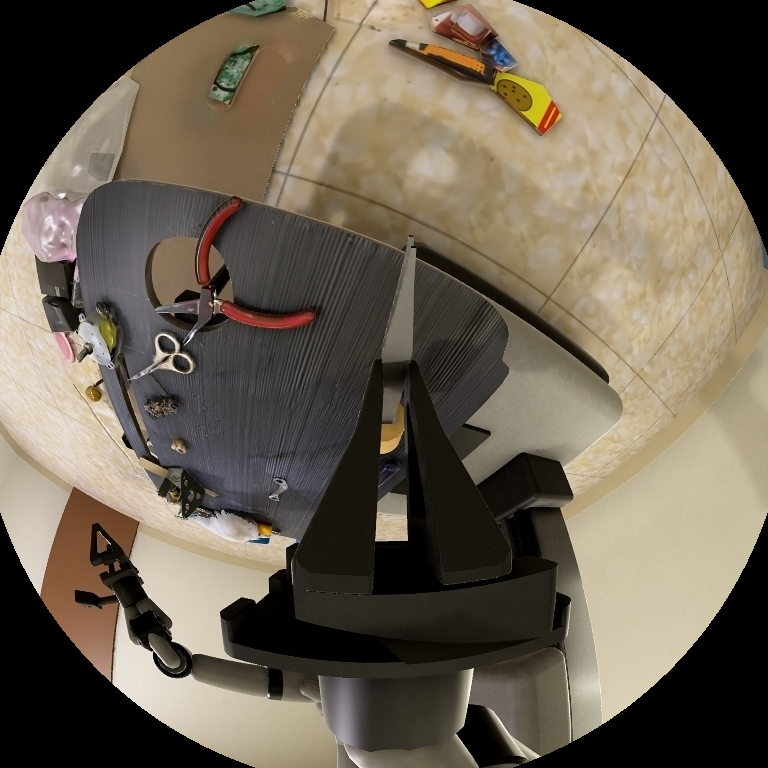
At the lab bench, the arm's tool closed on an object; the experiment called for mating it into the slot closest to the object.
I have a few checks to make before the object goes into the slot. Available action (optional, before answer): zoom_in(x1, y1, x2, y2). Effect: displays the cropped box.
zoom_in(330, 360, 430, 460)
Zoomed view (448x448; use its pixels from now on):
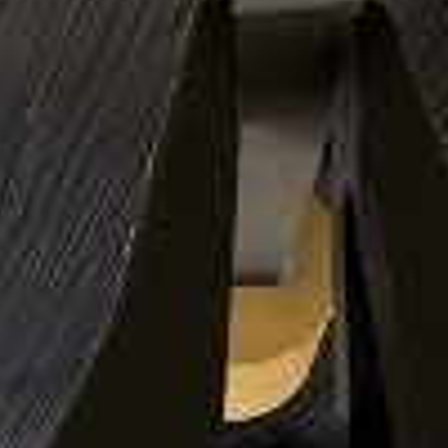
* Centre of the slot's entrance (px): [234, 261]
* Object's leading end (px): [255, 261]
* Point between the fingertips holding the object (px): [287, 23]
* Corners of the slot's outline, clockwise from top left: [179, 236], [288, 235], [289, 286], [179, 287]
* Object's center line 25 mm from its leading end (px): [266, 184]
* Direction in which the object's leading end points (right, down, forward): [-0.04, 0.46, 0.89]
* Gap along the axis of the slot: 0.5 mm
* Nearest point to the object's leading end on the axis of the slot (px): [234, 260]
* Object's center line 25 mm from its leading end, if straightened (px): [263, 200]
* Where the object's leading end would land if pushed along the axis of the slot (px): [255, 263]

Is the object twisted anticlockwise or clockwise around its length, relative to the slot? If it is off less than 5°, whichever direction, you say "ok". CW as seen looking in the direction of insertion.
ok

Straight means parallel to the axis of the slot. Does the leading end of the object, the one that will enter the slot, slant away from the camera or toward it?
toward

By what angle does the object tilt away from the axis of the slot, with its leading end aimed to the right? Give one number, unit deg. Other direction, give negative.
-1
